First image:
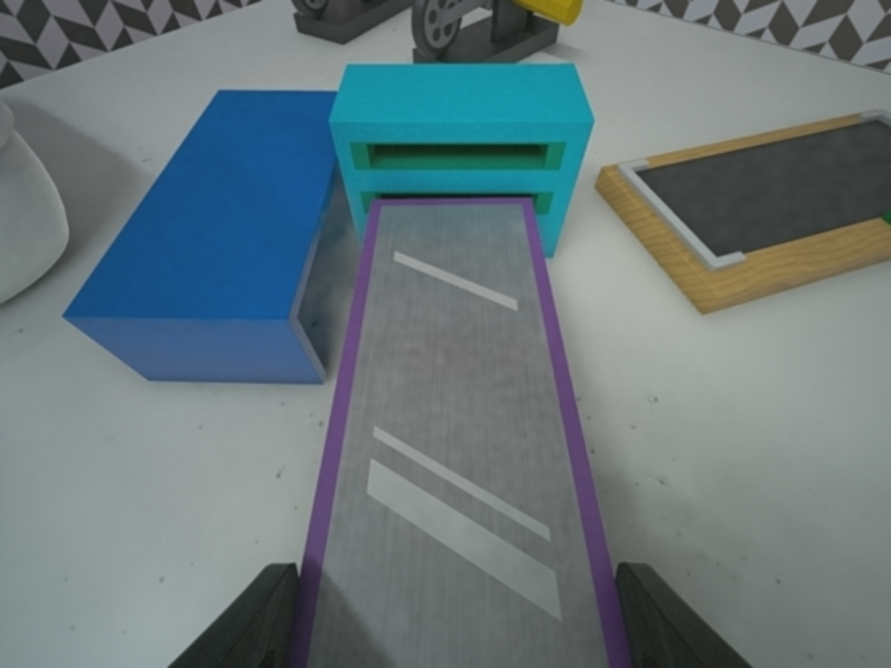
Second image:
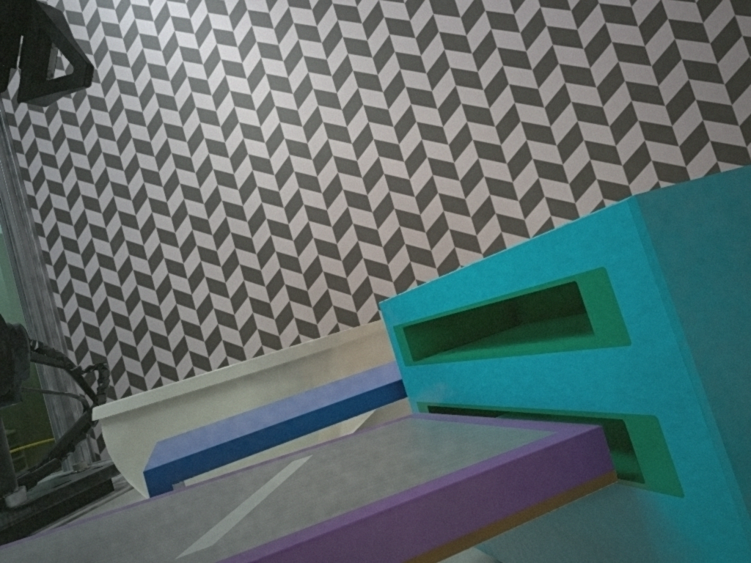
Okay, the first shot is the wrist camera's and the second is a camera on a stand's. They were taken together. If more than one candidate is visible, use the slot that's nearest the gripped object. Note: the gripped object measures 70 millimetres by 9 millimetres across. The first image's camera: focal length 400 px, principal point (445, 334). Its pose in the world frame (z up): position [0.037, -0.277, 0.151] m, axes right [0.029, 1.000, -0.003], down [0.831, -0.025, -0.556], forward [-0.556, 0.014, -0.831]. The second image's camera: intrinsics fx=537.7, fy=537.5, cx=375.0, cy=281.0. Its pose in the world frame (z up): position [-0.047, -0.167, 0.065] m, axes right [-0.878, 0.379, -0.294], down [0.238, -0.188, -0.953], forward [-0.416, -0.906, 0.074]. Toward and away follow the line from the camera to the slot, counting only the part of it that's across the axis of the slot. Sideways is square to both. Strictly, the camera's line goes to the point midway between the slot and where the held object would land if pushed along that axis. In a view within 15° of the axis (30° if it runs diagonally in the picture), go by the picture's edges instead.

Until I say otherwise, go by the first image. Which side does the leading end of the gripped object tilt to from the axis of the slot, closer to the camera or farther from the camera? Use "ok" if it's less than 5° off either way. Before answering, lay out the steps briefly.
Leading end at (451, 206)
50 mm back along its center line: (452, 288)
If it were straight, that would be at (450, 294)
The difference has a component of 5.1 px closer to the camera
At about 1.73 px/mm, that's 5.1 / 1.73 = 2.9 mm
Its rear end leans asin(2.9 / 50) = 3° that way, so its leading end points farther from the camera
=> ok
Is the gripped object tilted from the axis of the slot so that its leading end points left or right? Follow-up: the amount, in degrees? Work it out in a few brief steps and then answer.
Leading end at (451, 206)
50 mm back along its center line: (452, 288)
If it were straight, that would be at (450, 294)
The difference has a component of 1.7 px right
At about 2.69 px/mm, that's 1.7 / 2.69 = 0.6 mm
Its rear end leans asin(0.6 / 50) = 1° that way, so its leading end points left
=> 1° left
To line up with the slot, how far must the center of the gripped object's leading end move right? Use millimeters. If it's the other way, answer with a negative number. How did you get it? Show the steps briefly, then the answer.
Leading end at (451, 206), slot at (456, 203)
Gap along the axis ≈ 2.3 mm
Pushed straight in, it lands at (451, 203)
Its miss has a component of 5.1 px left
Scale that way ≈ 2.23 px/mm
Offset = 5.1 / 2.23 = 2.3 mm
=> 2.3
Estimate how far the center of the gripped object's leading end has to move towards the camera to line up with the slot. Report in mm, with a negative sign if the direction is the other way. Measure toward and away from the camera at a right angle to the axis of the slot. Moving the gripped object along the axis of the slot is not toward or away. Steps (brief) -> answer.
The first image: leading end at (451, 206), slot at (456, 203)
The second image: leading end at (490, 437), slot at (505, 433)
Let g be the gap along the axis, d the offset away from the first image's camera, and s the offset to the right in the first image
s ≈ -2.3 mm
In the first image it looks 1.5 mm out along the axis: 0.62 g + 0.79 d + 0.01 s = 1.5
In the second image it looks 3.1 mm out along the axis: 0.87 g + 0.13 d - 0.47 s = 3.1
Solving: g = 2.3 mm, d = 0.1 mm
=> 0.1
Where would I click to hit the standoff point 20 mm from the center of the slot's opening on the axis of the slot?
(456, 234)
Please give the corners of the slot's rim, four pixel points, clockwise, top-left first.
(375, 193), (538, 193), (534, 212), (378, 212)
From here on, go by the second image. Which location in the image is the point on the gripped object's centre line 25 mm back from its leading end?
(387, 474)
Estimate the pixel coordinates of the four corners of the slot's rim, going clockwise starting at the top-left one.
(426, 405), (623, 419), (646, 484), (438, 441)
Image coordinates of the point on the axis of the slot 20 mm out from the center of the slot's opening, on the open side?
(425, 468)
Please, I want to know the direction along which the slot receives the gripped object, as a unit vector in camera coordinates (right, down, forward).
[0.89, -0.25, 0.38]
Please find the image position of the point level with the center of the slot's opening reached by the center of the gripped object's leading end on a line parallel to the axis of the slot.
(499, 433)
